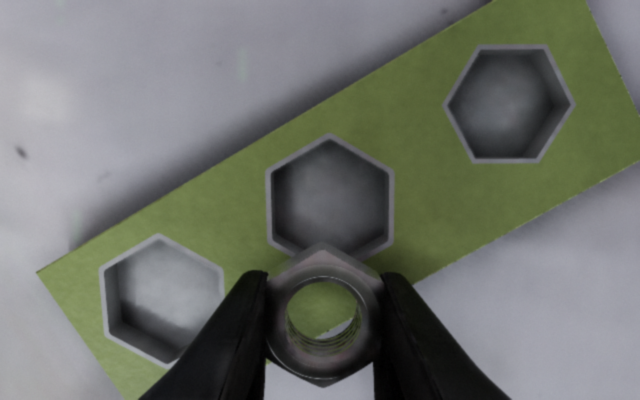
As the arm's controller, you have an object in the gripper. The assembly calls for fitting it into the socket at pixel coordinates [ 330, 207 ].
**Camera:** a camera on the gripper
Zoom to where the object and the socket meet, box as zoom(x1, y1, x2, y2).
zoom(100, 40, 460, 400)
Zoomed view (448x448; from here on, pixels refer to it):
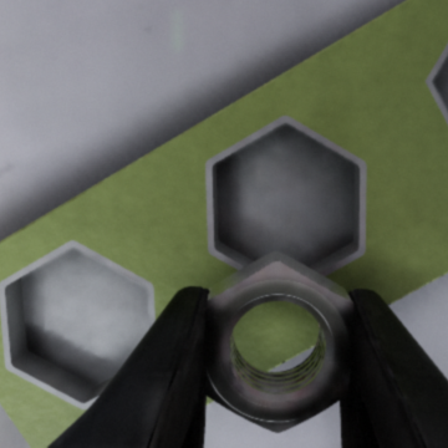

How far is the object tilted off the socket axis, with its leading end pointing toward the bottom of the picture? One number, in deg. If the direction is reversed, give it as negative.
5

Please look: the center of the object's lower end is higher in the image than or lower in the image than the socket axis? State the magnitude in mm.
18.3 mm lower

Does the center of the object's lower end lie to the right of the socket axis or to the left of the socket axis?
Left

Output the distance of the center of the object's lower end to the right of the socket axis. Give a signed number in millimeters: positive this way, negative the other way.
-1.9

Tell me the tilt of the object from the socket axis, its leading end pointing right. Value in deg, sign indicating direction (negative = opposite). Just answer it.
-1

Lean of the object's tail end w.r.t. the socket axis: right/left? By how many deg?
1° right
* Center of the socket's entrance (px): [286, 208]
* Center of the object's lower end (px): [276, 326]
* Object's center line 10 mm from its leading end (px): [277, 346]
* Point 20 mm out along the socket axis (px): [288, 230]
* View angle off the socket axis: 10°

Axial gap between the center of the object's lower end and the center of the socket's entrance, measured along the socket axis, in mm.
Unclear when looking along the axis: roughly 11 to 23 mm. A side view would settle it.
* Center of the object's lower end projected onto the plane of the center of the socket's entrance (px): [276, 301]
